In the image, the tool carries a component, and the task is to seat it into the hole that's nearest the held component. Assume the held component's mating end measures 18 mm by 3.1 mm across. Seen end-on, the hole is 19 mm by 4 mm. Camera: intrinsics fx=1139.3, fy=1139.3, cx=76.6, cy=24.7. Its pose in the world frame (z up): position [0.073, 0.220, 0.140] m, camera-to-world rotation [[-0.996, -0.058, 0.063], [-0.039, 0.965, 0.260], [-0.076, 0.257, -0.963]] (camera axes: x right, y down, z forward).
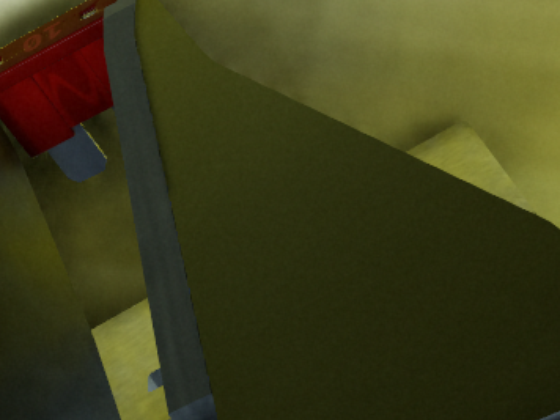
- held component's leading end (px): x=127, y=157
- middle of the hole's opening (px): x=216, y=346
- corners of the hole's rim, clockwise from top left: x=148, y=374, x=285, y=299, x=288, y=316, x=147, y=393
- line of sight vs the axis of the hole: 63°
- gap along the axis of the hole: 23 mm
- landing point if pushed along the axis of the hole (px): x=232, y=309
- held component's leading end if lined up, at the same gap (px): x=105, y=188

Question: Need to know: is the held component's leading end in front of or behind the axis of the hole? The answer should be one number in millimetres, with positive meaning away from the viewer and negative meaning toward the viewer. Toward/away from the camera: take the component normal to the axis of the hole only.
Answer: 5

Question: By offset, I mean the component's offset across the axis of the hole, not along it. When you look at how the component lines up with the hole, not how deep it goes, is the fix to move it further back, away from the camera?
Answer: No

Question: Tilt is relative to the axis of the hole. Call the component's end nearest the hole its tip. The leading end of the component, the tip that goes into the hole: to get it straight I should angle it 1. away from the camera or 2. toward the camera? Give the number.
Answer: 2

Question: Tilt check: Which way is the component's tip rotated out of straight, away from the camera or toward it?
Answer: The tip is rotated 18° away from the camera.

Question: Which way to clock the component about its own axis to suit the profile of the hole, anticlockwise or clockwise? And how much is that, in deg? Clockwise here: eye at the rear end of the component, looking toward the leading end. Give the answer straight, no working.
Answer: anticlockwise, 1°

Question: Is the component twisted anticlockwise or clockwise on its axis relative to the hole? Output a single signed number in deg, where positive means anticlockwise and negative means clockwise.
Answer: -1

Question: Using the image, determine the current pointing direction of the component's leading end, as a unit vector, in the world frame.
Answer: [-0.52, 0.80, -0.31]

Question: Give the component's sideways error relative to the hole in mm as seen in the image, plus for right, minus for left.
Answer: +4 mm

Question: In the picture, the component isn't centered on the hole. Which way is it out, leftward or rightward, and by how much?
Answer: Rightward, 4 mm

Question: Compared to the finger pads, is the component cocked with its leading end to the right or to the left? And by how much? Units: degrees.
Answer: right, 2°

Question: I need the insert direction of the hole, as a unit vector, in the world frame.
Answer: [-0.59, 0.81, 0.00]
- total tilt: 18°
